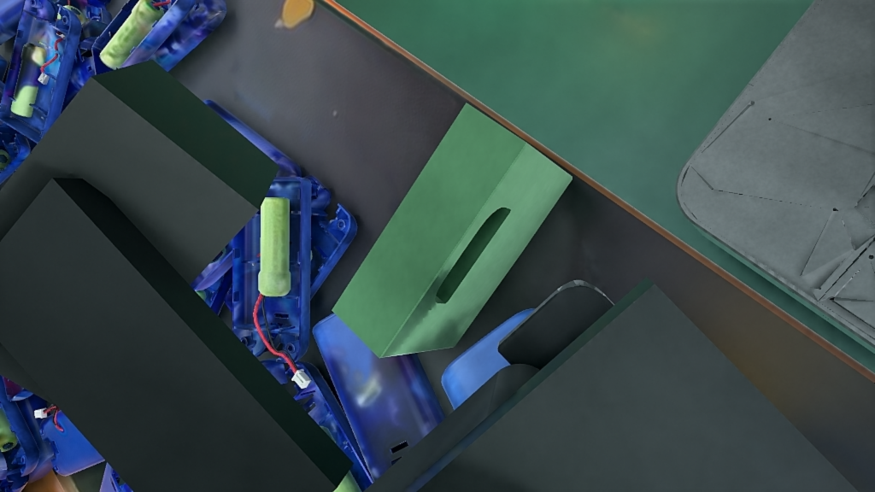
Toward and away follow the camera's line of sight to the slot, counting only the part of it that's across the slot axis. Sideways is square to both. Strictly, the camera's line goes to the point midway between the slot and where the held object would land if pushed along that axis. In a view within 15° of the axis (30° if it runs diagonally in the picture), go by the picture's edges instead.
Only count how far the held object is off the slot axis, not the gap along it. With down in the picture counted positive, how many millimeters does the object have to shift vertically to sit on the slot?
-19.3 mm
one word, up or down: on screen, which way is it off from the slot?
down
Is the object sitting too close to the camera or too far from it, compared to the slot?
Too close
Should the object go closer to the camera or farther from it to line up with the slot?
Farther
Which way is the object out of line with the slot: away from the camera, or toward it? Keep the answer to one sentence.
It is out of line toward the camera.
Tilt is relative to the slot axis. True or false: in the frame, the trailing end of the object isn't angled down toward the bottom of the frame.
False
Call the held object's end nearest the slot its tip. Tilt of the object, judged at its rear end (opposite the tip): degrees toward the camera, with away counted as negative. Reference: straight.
23°
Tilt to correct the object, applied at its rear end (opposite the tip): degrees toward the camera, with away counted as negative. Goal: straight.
-23°
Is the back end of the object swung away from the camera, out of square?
No
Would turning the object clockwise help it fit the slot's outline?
No.
